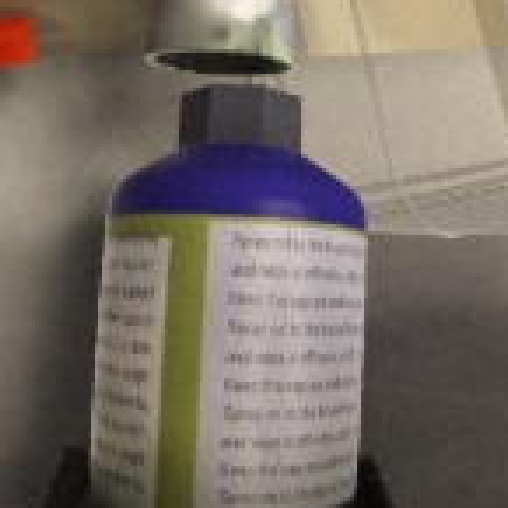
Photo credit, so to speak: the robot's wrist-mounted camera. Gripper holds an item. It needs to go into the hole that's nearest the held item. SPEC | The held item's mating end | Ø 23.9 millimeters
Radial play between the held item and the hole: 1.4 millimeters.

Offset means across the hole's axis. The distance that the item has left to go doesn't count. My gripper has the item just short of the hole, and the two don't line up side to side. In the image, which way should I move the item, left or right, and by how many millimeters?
Left, 5.9 mm
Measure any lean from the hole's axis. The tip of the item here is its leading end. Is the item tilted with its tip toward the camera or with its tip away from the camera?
It's tilted 9.9° with its tip away from the camera.
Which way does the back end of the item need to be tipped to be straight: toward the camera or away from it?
The back end needs to be tipped away from the camera.
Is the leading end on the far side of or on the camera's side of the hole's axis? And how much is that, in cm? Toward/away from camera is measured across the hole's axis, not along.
Can't tell exactly from this view: probably between 1.20 cm to the camera's side and 0.70 cm to the far side. I'd look again from closer, or from another side.
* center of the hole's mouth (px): (217, 63)
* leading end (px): (243, 102)
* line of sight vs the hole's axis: 80.3 degrees
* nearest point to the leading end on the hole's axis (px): (214, 102)
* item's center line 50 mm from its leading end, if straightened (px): (227, 345)
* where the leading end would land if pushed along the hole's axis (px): (245, 63)
